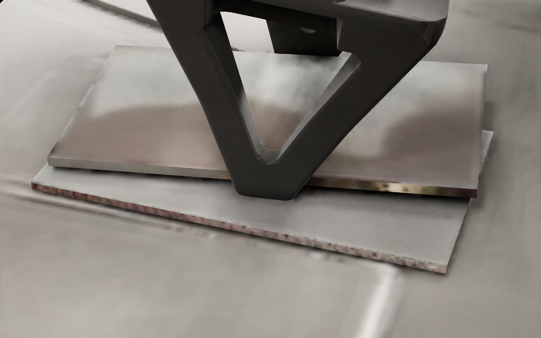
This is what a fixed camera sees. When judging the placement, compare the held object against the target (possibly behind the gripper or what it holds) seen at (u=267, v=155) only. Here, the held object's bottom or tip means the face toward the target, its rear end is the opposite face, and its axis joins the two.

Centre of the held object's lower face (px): (277, 117)
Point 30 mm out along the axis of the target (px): (263, 61)
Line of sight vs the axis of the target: 54.7 degrees
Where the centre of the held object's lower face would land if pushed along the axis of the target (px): (278, 124)
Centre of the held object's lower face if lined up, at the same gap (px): (266, 148)

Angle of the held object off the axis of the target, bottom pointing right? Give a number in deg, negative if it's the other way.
+0.6

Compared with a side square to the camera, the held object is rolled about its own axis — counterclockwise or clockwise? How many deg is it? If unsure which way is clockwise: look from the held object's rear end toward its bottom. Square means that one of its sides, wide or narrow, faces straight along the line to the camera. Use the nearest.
Clockwise, 11.7 degrees

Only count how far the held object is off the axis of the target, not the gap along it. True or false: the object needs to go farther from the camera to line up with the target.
False

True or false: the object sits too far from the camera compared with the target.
True

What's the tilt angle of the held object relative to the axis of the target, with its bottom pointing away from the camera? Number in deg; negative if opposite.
-0.4

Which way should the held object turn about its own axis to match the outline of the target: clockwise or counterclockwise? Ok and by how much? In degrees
Clockwise, 9.2 degrees
